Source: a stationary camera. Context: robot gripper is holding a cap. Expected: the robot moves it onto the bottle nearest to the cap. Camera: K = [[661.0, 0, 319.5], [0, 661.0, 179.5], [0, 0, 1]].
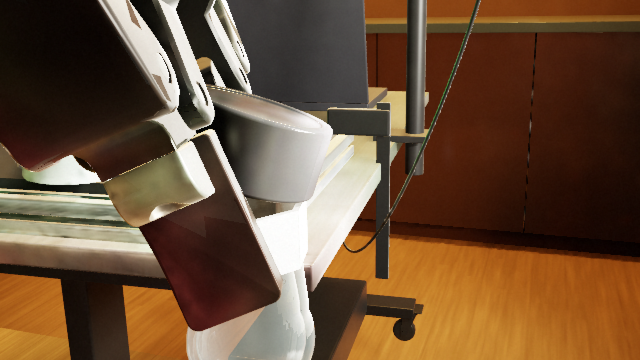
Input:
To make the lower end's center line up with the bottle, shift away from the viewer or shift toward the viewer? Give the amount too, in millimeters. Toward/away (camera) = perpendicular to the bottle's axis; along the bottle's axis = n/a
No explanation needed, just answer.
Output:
2.7 mm toward
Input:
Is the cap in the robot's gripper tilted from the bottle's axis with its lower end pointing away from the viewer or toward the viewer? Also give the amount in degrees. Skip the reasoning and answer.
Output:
0.2° toward
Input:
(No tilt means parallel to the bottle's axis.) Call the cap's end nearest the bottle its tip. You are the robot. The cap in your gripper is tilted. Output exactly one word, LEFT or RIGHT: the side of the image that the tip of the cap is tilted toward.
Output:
LEFT
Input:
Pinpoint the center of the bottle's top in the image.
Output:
(241, 201)
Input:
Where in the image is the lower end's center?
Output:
(239, 176)
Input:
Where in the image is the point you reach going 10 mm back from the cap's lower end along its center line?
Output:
(250, 135)
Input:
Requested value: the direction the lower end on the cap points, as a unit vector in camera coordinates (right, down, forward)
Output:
[-0.29, 0.93, 0.21]
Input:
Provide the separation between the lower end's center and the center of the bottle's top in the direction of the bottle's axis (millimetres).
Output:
5.4
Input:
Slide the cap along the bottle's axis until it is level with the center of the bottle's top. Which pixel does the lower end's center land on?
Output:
(240, 198)
